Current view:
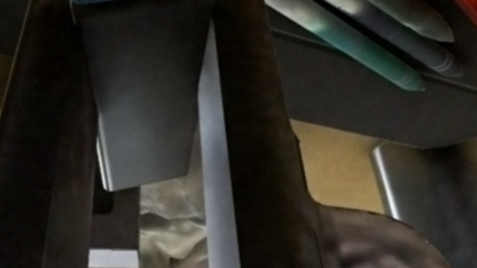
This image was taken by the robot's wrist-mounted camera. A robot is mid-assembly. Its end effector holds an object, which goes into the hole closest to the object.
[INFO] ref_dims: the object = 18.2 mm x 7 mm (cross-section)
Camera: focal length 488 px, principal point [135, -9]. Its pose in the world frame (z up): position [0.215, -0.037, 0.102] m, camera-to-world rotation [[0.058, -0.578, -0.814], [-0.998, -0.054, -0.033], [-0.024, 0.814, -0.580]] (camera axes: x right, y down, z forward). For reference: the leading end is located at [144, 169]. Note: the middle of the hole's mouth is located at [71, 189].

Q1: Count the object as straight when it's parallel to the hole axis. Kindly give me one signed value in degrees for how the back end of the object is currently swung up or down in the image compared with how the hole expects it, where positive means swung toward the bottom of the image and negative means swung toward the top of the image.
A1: -5.0°
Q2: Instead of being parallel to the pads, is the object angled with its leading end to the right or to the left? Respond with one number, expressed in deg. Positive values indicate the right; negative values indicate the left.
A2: -1.2
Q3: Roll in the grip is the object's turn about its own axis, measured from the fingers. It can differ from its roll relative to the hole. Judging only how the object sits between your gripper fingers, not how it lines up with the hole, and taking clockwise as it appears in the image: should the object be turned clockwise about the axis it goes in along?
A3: Yes
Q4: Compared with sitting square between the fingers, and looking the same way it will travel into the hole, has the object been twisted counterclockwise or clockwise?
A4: counterclockwise
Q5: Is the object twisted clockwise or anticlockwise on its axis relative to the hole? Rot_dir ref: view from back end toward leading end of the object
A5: Anticlockwise
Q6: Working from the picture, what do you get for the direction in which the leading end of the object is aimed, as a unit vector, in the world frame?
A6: [-0.99, -0.07, 0.09]
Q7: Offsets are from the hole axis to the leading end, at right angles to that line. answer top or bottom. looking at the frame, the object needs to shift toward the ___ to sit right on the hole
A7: top
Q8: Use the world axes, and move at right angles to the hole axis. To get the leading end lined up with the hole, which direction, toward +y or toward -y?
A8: +y
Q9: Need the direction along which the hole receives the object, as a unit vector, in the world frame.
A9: [-1.00, -0.08, 0.00]
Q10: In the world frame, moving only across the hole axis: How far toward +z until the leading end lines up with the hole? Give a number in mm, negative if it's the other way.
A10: -3.8
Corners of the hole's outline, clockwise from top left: [31, 165], [115, 167], [112, 214], [24, 212]
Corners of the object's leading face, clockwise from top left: [99, 161], [182, 145], [190, 177], [104, 195]
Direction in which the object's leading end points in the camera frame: [0.01, 0.65, 0.76]
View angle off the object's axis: 20.5 deg
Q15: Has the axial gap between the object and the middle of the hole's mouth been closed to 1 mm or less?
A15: No
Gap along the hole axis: 34.2 mm
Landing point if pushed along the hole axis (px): [144, 205]
